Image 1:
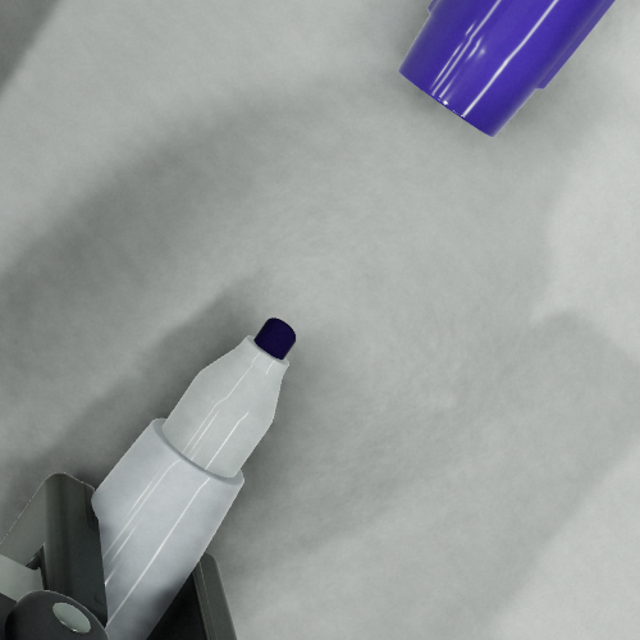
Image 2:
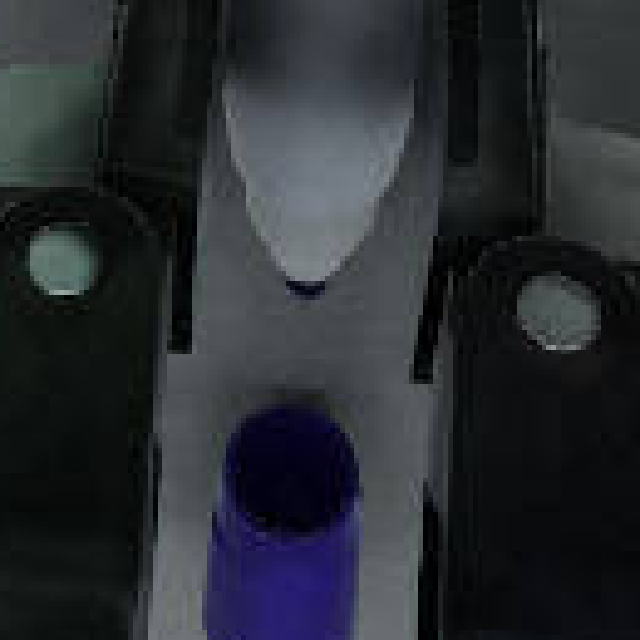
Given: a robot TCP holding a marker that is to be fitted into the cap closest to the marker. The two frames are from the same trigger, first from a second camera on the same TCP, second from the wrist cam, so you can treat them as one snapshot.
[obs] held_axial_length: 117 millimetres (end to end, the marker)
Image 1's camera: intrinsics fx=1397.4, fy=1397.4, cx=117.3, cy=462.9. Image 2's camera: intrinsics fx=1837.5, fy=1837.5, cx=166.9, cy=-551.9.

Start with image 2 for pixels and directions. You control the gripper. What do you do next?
It's lined up and straight, so slide it straight in.
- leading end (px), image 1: [287, 321]
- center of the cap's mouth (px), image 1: [445, 104]
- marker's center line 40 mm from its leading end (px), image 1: [126, 554]
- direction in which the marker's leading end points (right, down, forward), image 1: [0.53, -0.79, -0.32]
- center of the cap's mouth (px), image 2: [291, 470]
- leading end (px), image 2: [309, 286]
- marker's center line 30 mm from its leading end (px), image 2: [323, 95]
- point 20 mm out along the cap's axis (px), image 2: [300, 364]
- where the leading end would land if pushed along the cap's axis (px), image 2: [293, 470]
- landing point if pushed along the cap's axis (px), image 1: [443, 103]
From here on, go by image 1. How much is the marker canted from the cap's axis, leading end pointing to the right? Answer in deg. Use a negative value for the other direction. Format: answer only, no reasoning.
-1.2
